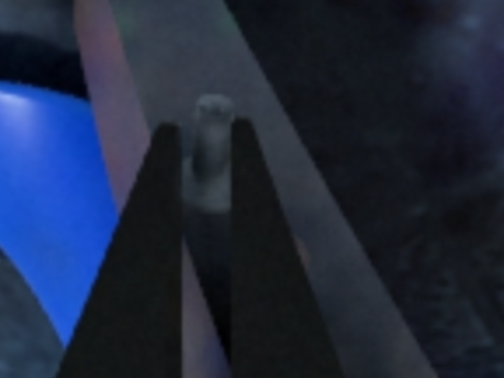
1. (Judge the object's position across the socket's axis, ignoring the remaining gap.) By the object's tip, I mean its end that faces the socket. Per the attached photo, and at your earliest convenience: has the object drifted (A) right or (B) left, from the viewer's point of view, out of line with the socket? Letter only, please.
B

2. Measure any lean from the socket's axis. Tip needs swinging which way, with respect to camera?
Toward the camera.

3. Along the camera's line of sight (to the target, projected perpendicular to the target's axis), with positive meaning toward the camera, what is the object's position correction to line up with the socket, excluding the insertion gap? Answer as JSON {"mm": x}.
{"mm": 4}

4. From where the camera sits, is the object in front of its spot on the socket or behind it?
behind

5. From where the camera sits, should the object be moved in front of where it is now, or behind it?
in front
